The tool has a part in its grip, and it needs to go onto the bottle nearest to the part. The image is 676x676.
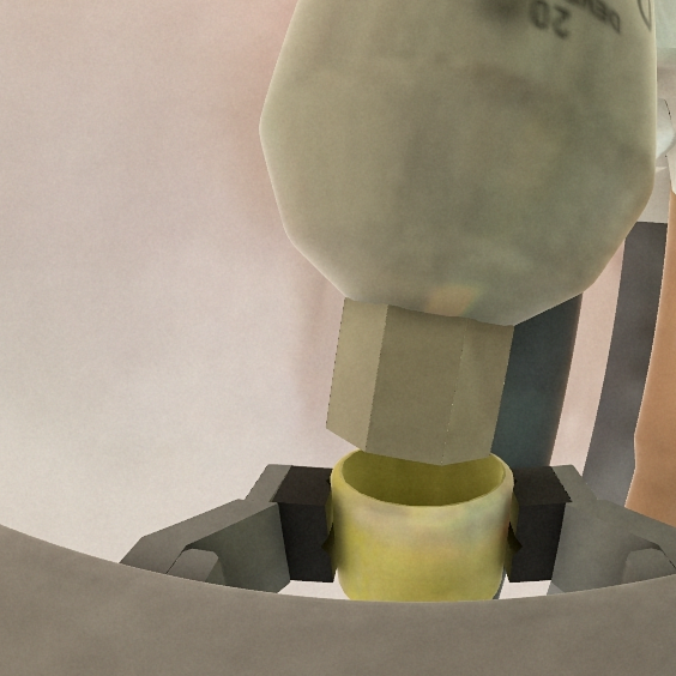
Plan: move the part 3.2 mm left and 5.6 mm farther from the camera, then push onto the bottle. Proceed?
No. That move goes the wrong way. Tilt the part's back end 8.3 degrees left and 4.4 degrees closer to the camera, pivoting on its leading end. Move the part 3.2 mm left and 5.6 mm closer to the camera. Then push it straight on.
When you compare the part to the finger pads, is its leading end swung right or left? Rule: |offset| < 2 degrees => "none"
none
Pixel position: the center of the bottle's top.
[409, 434]
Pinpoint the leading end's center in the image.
[422, 467]
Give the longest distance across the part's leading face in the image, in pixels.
184 px
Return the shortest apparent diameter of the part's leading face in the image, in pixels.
75 px
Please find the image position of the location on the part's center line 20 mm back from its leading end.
[420, 555]
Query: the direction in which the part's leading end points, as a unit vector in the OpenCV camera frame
[0.02, -0.99, -0.11]
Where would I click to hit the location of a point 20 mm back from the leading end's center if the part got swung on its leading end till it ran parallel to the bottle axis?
[405, 558]
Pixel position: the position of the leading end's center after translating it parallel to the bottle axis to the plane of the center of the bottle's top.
[429, 429]
